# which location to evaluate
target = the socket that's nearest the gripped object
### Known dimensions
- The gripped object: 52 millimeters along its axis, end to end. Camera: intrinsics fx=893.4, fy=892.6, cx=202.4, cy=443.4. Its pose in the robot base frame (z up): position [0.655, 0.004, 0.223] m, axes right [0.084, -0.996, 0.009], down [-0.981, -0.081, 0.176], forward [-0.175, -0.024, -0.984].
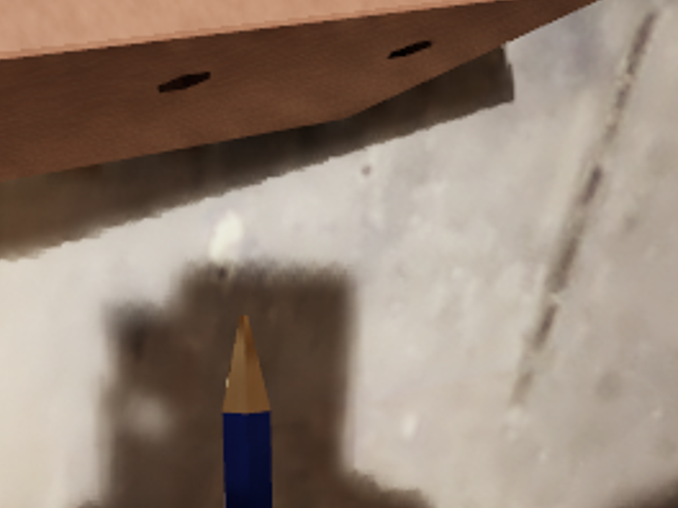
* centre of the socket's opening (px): [184, 82]
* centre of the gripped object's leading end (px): [243, 315]
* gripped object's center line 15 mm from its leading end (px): [246, 418]
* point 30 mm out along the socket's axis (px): [234, 283]
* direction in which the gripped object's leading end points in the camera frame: [-0.03, -0.98, -0.21]
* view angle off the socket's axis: 78°
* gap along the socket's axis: 35 mm
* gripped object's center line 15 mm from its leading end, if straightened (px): [269, 416]
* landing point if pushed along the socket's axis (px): [181, 67]

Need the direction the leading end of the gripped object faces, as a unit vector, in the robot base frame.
[0.99, 0.12, 0.03]

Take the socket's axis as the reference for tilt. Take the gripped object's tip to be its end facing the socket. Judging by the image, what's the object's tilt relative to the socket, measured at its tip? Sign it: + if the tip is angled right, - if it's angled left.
13°

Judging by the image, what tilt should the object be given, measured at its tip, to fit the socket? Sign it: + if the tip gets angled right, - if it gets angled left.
-13°

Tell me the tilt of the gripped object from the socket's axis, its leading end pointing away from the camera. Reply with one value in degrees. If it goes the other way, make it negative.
-1

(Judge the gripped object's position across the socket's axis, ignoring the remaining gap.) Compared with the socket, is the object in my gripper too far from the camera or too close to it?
It's too close to the camera.
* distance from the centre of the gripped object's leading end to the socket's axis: 10 mm
